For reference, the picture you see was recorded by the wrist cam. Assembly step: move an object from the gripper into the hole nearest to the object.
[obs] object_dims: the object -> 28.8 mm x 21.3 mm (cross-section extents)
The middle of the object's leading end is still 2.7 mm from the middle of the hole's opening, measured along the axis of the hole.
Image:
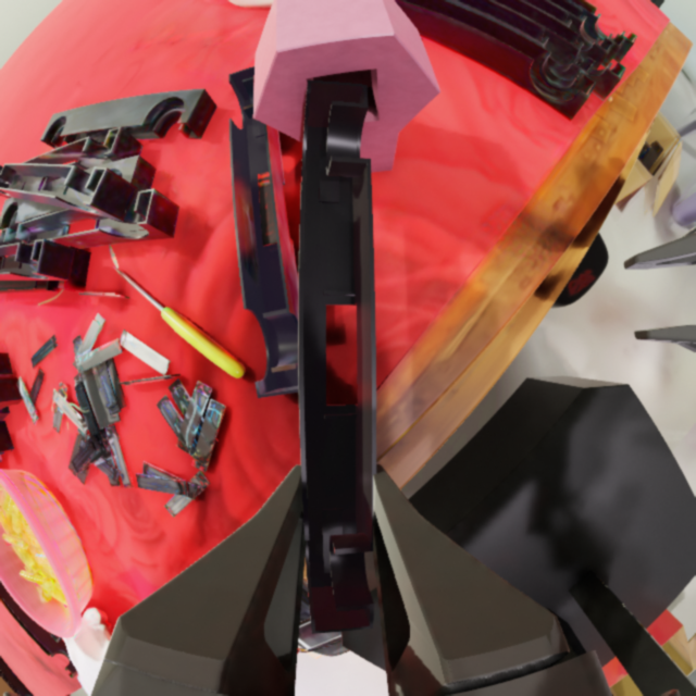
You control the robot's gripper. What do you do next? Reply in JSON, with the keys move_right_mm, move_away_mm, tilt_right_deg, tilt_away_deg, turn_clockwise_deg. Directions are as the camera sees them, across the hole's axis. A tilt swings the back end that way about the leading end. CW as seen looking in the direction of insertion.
{"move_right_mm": 5.4, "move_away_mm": 0.6, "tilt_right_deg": 6, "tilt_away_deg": 1, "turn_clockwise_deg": -14}
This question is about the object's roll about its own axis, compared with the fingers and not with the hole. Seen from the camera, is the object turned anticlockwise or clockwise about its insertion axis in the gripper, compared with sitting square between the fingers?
Clockwise
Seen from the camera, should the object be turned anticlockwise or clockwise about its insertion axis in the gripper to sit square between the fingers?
Anticlockwise
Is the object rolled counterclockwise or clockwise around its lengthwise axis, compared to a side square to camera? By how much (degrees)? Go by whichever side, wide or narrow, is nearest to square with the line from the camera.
clockwise, 6 degrees
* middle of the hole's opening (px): (346, 100)
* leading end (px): (332, 106)
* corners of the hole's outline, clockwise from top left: (305, 79), (376, 68), (379, 120), (321, 128)
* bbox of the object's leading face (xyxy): [303, 80, 366, 129]
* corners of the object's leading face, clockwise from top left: (307, 80), (366, 84), (353, 129), (303, 126)
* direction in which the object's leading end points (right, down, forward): [-0.01, -1.00, 0.03]
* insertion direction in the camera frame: [-0.11, -0.99, 0.02]
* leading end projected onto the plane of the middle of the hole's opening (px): (332, 101)
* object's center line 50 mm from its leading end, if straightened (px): (346, 216)
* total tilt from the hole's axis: 6 degrees
